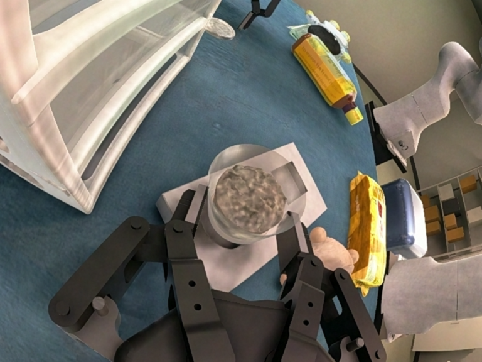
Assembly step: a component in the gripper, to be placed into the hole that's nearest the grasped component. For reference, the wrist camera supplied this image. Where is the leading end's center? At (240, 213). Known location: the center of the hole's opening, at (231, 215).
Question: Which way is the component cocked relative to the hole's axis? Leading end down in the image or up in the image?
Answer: Down
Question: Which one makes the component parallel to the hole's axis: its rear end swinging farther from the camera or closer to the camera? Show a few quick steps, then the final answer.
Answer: Leading end at (240, 213)
30 mm back along its center line: (254, 193)
If it were straight, that would be at (265, 203)
The difference has a component of 5.1 px closer to the camera
At about 1.29 px/mm, that's 5.1 / 1.29 = 4.0 mm
Its rear end leans asin(4.0 / 30) = 8° that way, so its leading end points farther from the camera
So: Farther
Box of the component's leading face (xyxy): [207, 184, 270, 244]
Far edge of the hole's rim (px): (256, 206)
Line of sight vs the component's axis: 29 degrees
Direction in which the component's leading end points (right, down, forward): [-0.28, 0.52, 0.80]
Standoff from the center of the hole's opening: 12.9 mm
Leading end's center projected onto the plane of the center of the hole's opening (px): (232, 216)
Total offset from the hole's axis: 0.3 mm
